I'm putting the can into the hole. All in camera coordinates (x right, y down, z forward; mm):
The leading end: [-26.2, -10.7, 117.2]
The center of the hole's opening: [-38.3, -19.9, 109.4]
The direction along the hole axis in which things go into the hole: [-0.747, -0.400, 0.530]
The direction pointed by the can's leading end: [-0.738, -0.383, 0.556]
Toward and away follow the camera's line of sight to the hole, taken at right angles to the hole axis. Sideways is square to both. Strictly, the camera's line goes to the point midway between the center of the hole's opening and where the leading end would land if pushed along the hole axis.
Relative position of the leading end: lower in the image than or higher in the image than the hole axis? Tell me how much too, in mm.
Lower, 2 mm
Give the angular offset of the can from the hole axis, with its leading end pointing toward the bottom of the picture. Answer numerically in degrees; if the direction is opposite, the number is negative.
+1
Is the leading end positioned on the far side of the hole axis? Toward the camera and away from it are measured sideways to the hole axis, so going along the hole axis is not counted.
Yes
